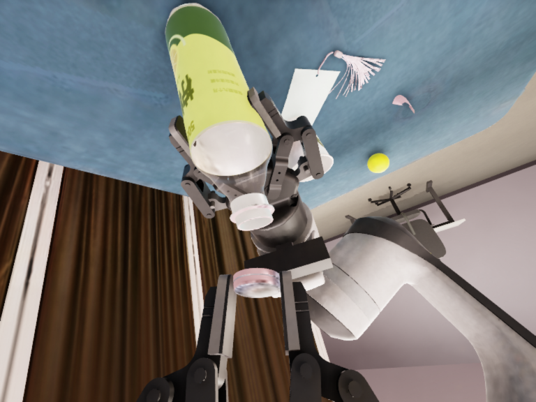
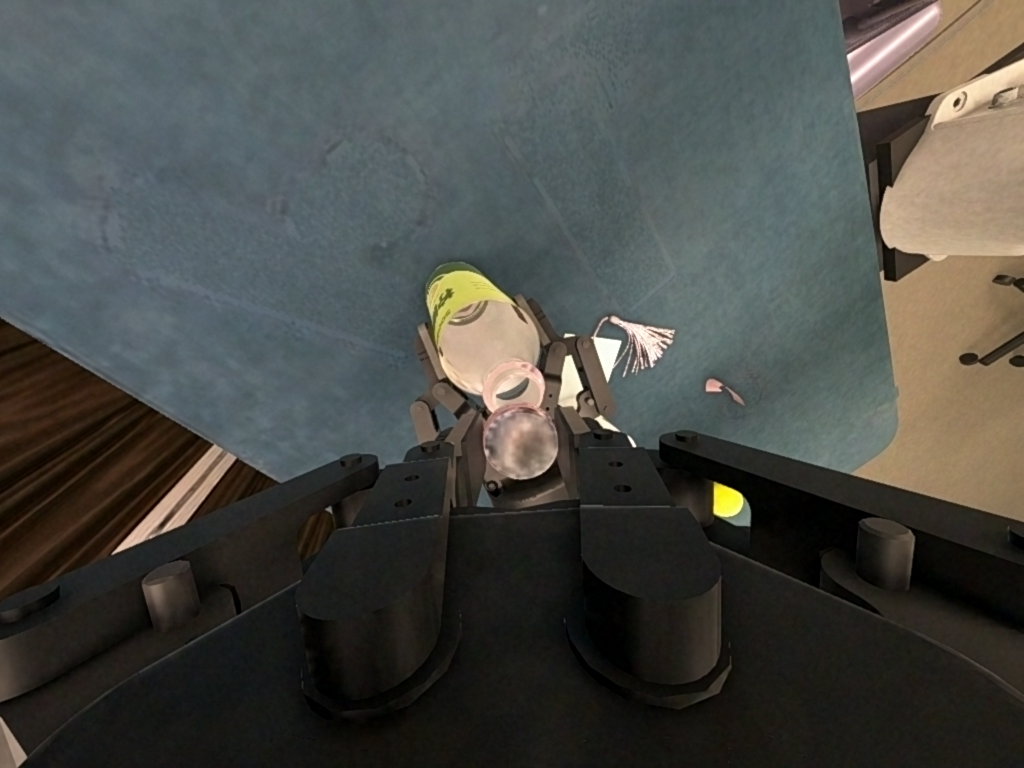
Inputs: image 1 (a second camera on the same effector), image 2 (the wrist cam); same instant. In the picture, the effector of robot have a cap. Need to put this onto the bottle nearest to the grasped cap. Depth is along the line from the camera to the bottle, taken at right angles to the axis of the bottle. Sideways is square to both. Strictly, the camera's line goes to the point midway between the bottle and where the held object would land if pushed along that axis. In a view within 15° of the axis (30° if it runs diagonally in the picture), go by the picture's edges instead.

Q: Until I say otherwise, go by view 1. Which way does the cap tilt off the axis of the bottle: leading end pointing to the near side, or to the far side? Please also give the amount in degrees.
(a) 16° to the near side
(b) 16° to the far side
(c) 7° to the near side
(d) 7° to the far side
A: b
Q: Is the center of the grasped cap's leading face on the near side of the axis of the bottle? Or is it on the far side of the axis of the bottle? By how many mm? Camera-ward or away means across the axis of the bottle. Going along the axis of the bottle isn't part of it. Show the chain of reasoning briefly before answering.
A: View 1: leading end at (256, 277), bottle at (255, 224)
View 2: leading end at (519, 437), bottle at (518, 397)
Let g be the gap along the axis, d the offset away from view 1's camera, and s the offset to the right in view 1
s ≈ -7.0 mm
In view 1 it looks 31.2 mm out along the axis: 0.95 g + 0.31 d + 0.01 s = 31.2
In view 2 it looks 14.0 mm out along the axis: 0.51 g + 0.8 d + 0.32 s = 14.0
Solving: g = 33.2 mm, d = -0.9 mm
So: near side, 0.9 mm
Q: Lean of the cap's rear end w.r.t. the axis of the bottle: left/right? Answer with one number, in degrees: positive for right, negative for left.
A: -12
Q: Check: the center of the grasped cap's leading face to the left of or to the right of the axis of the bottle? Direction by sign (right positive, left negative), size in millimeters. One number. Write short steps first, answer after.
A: Leading end at (256, 277), bottle at (255, 224)
Gap along the axis ≈ 33.1 mm
Pushed straight on, it lands at (245, 226)
Its miss has a component of 10.4 px left
Scale that way ≈ 1.49 px/mm
Offset = 10.4 / 1.49 = 7.0 mm
So: -7.0
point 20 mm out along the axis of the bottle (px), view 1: (262, 253)
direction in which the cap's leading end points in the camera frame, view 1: [-0.03, -0.76, 0.65]
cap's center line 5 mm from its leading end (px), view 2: (519, 441)
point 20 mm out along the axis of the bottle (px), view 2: (528, 419)
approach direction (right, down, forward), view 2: [-0.21, -0.42, 0.88]
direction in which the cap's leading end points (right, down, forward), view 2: [0.02, -0.17, 0.98]
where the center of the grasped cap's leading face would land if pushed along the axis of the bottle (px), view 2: (503, 397)
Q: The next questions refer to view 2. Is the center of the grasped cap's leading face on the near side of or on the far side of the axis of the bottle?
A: near side
